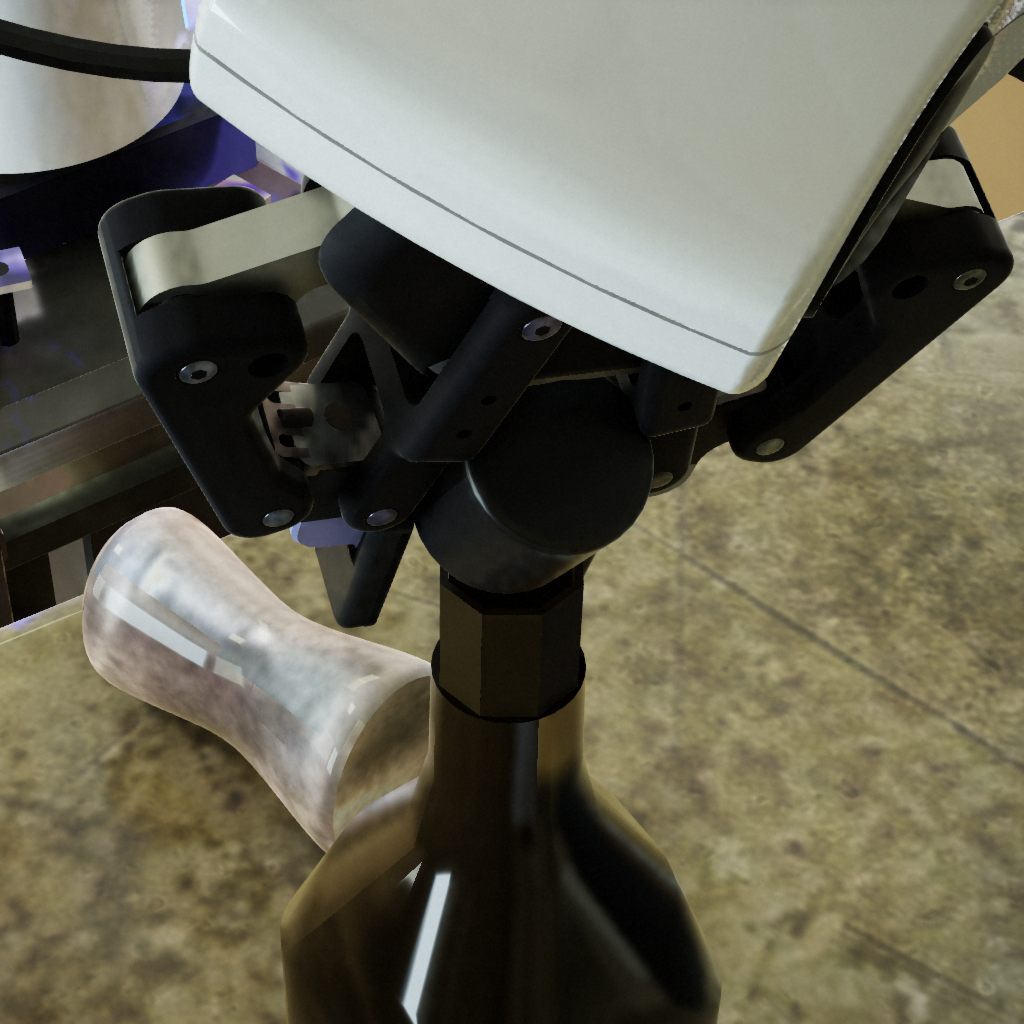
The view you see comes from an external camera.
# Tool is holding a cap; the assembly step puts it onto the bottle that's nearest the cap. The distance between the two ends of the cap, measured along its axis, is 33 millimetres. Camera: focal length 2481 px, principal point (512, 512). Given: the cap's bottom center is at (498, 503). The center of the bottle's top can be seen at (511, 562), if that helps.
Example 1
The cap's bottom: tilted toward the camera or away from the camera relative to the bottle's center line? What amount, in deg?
Away, 31°
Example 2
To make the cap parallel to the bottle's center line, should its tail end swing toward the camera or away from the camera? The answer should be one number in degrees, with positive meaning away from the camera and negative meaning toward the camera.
31
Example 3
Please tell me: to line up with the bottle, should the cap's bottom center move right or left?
Right
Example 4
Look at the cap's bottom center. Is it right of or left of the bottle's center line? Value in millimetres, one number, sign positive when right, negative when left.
-3
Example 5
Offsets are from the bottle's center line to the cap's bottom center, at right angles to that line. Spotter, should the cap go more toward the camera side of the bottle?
Yes
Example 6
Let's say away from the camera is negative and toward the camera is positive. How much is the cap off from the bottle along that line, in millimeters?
-3 mm
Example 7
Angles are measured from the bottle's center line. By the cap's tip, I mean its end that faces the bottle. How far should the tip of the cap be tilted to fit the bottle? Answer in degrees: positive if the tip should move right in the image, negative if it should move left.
+17°
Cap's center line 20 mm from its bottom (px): (536, 474)
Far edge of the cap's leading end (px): (516, 417)
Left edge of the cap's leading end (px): (407, 494)
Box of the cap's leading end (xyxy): [408, 414, 586, 594]
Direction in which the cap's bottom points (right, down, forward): [-0.30, 0.23, 0.93]
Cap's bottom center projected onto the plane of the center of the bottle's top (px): (497, 549)
